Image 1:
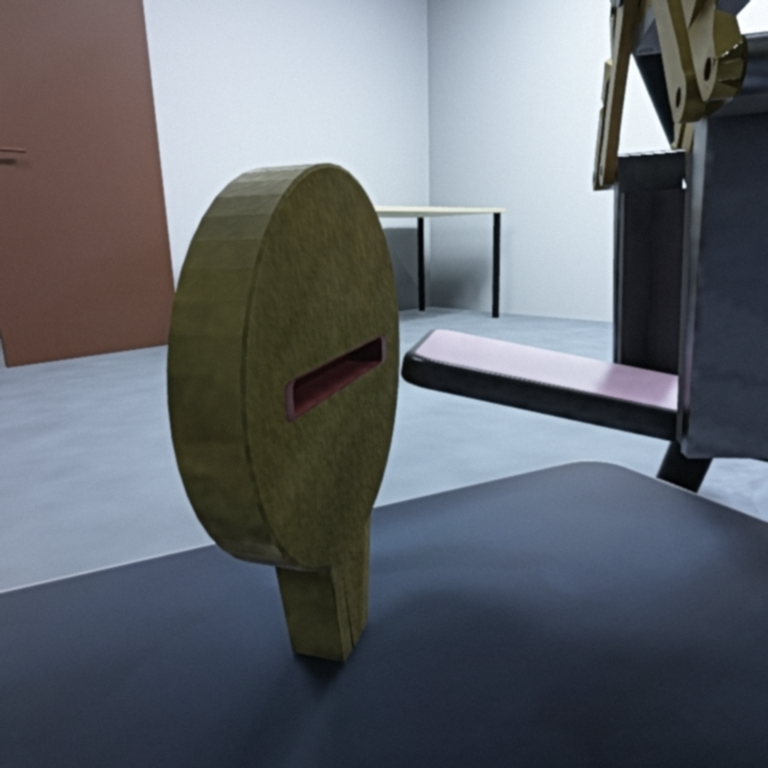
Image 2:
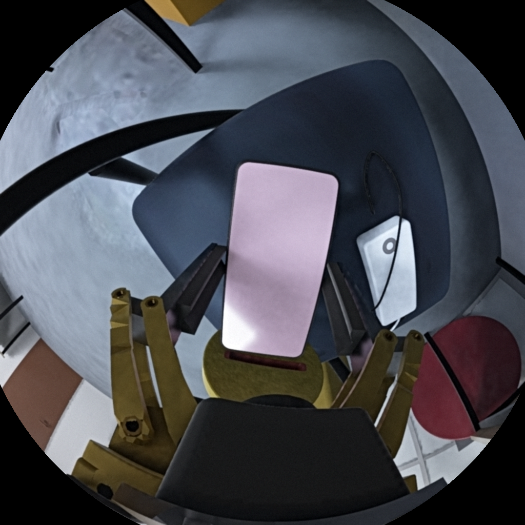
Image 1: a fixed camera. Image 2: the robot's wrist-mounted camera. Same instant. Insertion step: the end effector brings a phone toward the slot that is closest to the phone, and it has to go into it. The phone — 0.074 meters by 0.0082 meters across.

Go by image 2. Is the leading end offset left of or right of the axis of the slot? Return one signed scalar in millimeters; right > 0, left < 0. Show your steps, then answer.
Leading end at (261, 352), slot at (266, 362)
Gap along the axis ≈ 20.4 mm
Pushed straight in, it lands at (256, 364)
Its miss has a component of 8.5 px left
Scale that way ≈ 1.02 px/mm
Offset = 8.5 / 1.02 = 8.3 mm
Answer: -8.3
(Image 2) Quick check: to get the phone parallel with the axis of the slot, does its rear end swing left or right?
right
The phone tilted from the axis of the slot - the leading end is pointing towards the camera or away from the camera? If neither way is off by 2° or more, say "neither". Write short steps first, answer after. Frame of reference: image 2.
Leading end at (261, 352)
50 mm back along its center line: (269, 304)
If it were straight, that would be at (277, 313)
The difference has a component of 6.4 px away from the camera
At about 0.81 px/mm, that's 6.4 / 0.81 = 7.9 mm
Its rear end leans asin(7.9 / 50) = 9° that way, so its leading end points towards the camera
Answer: towards
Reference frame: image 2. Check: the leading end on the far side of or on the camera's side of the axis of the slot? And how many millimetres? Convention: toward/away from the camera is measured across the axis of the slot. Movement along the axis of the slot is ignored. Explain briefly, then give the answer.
Image 2: leading end at (261, 352), slot at (266, 362)
Image 1: leading end at (415, 350), slot at (345, 369)
Let g be the gap along the axis, d the offset away from image 2's camera, and s the offset to the right in image 2
s ≈ -8.4 mm
In image 2 it looks 5.9 mm out along the axis: 0.6 g + 0.8 d + 0.03 s = 5.9
In image 1 it looks 22.2 mm out along the axis: 0.93 g - 0.02 d - 0.36 s = 22.2
Solving: g = 20.5 mm, d = -7.7 mm
Answer: camera's side, 7.7 mm
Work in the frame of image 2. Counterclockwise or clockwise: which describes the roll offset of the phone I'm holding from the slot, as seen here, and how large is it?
Clockwise, 3°.
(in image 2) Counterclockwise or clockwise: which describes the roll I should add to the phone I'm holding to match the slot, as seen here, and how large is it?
Counterclockwise, 3°.
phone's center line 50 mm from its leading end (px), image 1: (572, 382)
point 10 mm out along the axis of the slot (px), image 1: (375, 370)
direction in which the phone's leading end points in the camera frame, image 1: [-0.97, -0.21, 0.14]
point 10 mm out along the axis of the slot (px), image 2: (269, 356)
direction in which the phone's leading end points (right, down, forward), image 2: [-0.13, 0.96, 0.26]
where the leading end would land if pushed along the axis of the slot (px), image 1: (356, 348)
